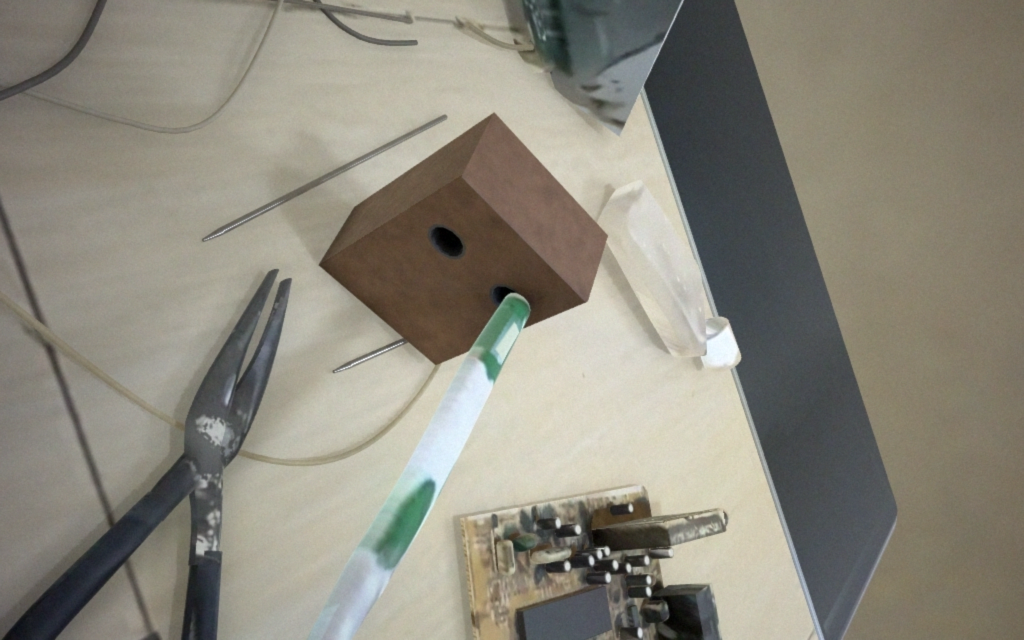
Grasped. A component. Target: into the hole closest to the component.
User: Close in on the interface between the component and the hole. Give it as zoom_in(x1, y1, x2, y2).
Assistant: zoom_in(440, 270, 590, 420)
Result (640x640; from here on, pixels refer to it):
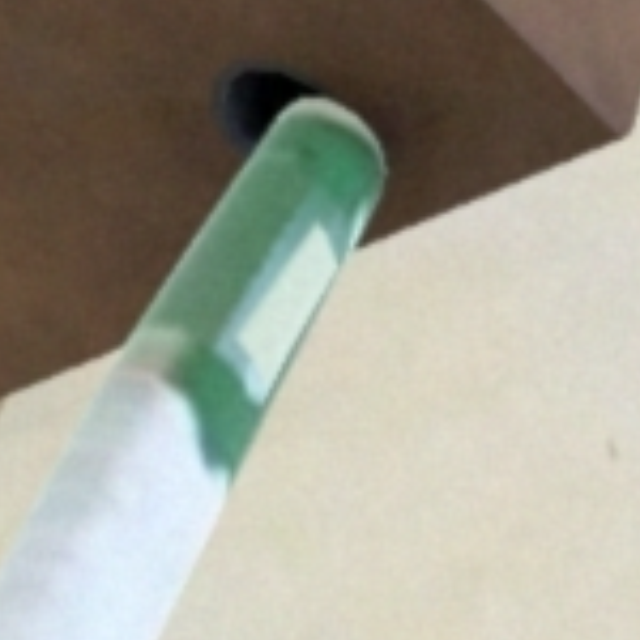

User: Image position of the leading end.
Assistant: (331, 153)

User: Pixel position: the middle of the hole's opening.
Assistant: (287, 127)

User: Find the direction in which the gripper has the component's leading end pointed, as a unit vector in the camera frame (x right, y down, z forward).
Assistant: [0.32, -0.57, 0.76]

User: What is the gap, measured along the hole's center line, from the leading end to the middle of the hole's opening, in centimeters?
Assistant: 0.21 cm

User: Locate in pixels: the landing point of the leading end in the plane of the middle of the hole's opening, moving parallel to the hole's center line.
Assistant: (338, 135)

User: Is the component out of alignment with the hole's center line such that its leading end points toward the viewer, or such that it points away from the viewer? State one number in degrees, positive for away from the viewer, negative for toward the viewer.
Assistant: 10

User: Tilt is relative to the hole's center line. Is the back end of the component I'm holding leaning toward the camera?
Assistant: Yes.

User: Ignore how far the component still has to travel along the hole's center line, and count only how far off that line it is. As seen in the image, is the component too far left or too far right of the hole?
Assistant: Too far right

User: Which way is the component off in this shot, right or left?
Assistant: It's off to the right.

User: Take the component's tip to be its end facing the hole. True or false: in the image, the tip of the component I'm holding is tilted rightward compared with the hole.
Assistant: True

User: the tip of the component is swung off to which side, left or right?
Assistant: right

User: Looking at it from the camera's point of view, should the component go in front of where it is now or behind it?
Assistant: behind

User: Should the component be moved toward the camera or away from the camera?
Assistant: away from the camera
